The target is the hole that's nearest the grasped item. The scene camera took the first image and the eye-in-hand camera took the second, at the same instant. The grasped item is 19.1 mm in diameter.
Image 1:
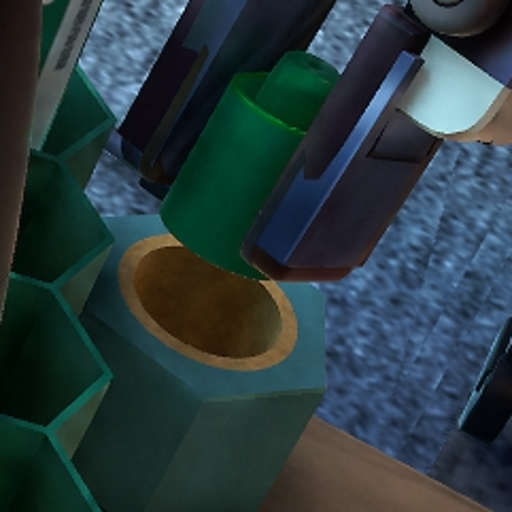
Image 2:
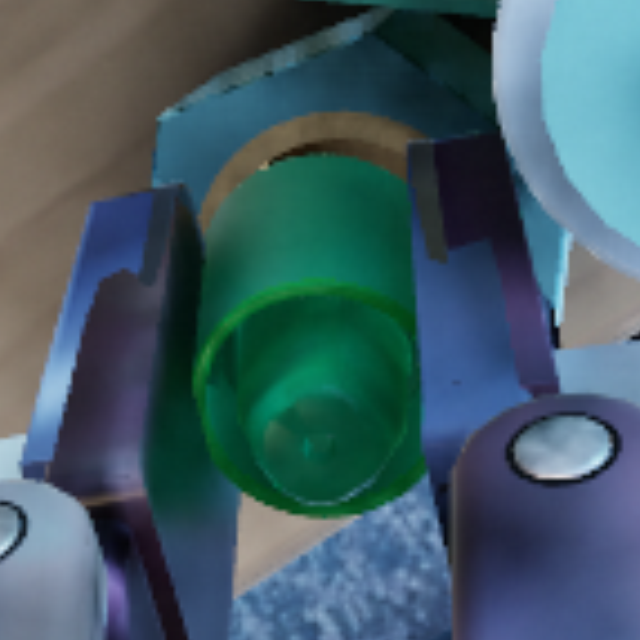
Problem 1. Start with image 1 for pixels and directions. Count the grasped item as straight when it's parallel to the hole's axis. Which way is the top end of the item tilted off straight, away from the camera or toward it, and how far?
Away from the camera, 13 degrees
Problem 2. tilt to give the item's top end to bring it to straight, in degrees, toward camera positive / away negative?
+13°
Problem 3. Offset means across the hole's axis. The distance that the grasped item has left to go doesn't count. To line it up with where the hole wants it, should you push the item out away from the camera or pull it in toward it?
Push out
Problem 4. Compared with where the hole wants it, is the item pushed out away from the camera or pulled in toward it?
Pulled in
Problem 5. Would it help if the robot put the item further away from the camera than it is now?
Yes
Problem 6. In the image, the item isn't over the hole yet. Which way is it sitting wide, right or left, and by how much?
Left, 1.7 mm
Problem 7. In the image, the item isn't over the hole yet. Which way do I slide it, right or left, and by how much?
Right, 1.7 mm
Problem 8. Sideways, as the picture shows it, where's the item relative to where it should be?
Too far left
